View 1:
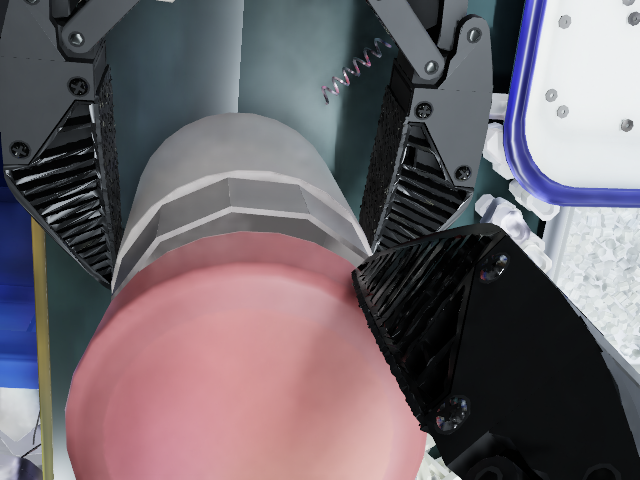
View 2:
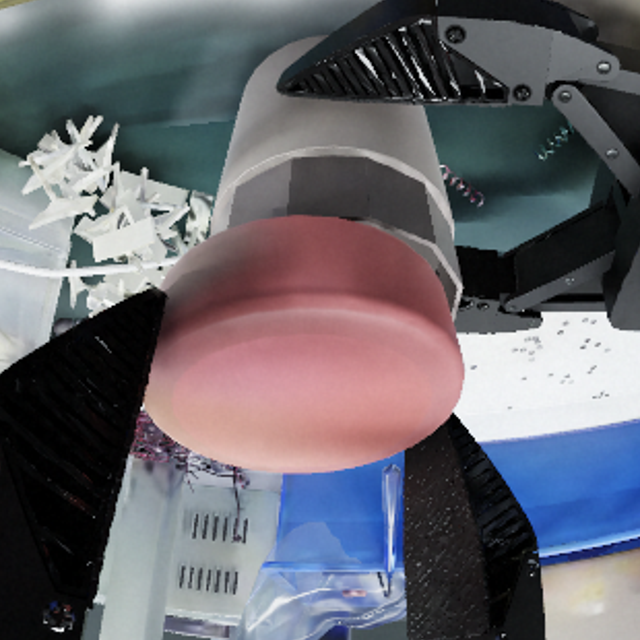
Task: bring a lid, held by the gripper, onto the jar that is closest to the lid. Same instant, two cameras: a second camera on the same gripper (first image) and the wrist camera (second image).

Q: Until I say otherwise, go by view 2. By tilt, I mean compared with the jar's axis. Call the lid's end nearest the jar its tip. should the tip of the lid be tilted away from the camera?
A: no
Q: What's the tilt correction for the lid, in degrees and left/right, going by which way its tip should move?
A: 4.1° right
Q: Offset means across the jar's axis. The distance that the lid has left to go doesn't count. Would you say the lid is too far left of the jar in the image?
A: Yes
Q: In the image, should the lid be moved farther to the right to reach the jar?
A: Yes
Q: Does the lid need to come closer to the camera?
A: Yes.
